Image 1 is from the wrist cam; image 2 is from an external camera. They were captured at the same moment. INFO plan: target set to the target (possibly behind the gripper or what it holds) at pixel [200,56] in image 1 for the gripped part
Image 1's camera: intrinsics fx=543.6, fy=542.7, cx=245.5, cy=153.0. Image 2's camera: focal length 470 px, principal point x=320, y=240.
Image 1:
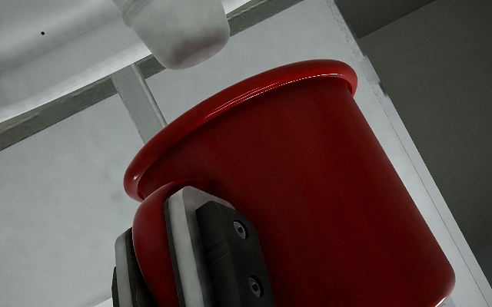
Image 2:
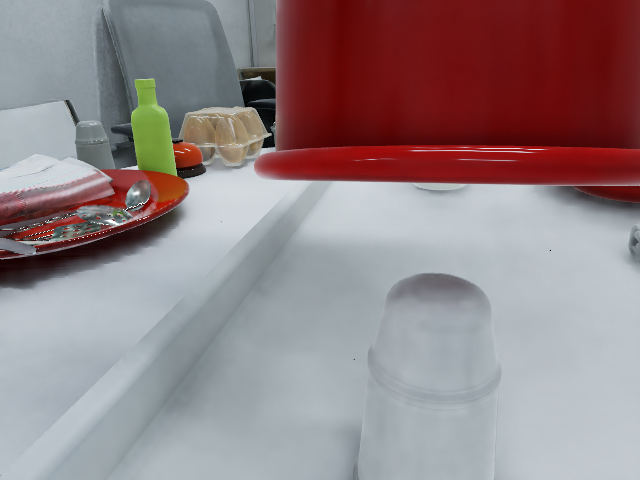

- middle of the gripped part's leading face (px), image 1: x=239, y=132
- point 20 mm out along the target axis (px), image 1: x=226, y=105
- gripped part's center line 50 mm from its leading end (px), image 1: x=304, y=256
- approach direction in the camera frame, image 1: [-0.46, -0.89, 0.05]
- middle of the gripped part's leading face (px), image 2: x=446, y=180
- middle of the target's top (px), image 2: x=438, y=287
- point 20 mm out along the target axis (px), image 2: x=442, y=217
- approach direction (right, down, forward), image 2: [0.03, 0.93, 0.36]
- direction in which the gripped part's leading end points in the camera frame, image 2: [-0.01, 0.99, 0.15]
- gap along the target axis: 30.7 mm
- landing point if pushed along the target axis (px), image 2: x=438, y=293
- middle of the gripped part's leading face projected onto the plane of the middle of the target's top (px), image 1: x=201, y=58
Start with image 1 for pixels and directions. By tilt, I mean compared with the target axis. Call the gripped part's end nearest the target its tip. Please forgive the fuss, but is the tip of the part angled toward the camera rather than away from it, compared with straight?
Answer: No
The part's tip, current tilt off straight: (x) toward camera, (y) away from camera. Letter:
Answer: y
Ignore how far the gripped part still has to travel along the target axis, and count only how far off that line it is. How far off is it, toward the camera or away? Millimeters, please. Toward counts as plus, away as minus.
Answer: -3.5 mm
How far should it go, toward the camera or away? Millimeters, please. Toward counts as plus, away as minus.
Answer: +3.5 mm
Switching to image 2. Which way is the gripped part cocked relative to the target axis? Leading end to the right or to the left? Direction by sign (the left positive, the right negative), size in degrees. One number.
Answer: -1
